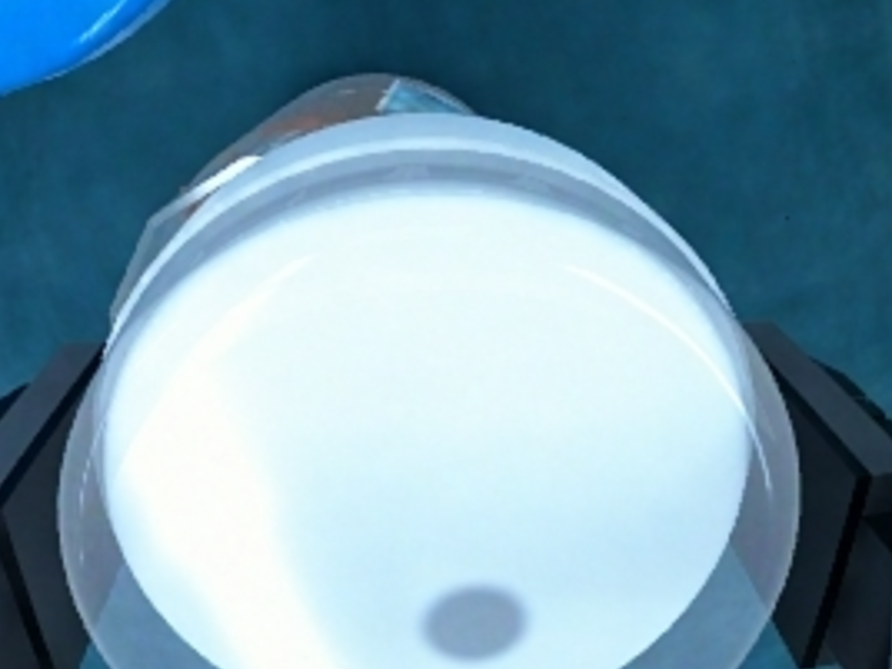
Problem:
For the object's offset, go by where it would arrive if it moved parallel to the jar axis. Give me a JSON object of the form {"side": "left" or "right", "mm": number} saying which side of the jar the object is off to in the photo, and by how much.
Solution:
{"side": "right", "mm": 14}
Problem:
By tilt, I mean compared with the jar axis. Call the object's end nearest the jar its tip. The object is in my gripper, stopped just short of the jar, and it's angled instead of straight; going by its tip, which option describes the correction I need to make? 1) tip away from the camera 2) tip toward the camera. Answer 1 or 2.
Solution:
2
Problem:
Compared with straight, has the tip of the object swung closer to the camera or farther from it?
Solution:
farther
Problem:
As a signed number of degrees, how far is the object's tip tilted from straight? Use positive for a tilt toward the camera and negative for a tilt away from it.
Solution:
-2°
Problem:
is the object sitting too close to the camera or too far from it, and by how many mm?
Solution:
too close to the camera, 8 mm
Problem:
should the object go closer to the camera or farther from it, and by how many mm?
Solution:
farther from the camera, 8 mm
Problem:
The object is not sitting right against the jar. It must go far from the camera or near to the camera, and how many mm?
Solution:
Far from the camera, by 8 mm.
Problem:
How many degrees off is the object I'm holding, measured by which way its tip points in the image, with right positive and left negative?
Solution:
-5°
